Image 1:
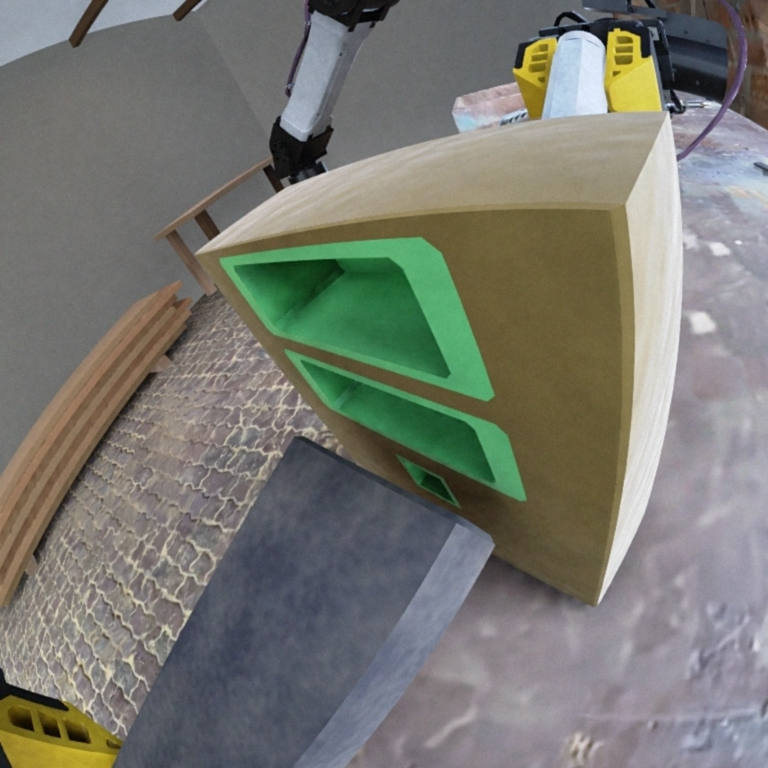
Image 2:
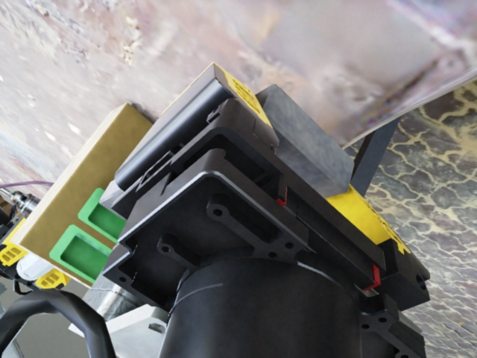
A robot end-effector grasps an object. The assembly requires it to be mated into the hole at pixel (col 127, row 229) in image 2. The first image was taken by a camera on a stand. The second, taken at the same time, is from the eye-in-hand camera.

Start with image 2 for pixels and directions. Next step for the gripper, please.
Tilt the object's rear end 11° down in the image and 3° towards the camera, pivoting on its leading end. Shift the object 11.7 mm down in the image and 1.7 mm towards the camera. Then slide it straight in.

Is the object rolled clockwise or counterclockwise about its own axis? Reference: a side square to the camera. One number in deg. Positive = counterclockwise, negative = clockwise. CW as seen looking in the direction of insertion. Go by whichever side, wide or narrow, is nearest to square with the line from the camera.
+35
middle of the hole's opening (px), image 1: [383, 413]
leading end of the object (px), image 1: [384, 481]
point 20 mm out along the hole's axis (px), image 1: [327, 477]
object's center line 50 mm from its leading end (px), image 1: [284, 646]
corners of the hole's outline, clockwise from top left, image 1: [297, 358], [472, 424], [497, 486], [334, 407]
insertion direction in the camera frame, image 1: [0.63, -0.70, 0.35]
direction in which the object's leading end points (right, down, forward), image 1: [0.50, -0.83, 0.26]
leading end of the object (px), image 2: [136, 213]
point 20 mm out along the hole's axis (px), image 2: [137, 230]
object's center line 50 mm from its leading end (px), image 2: [170, 199]
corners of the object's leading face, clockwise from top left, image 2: [110, 180], [172, 223], [161, 245], [96, 203]
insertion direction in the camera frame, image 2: [-0.58, 0.06, 0.81]
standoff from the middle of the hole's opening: 11.4 mm
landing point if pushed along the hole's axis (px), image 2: [130, 213]
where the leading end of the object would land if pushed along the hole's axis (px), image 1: [413, 446]
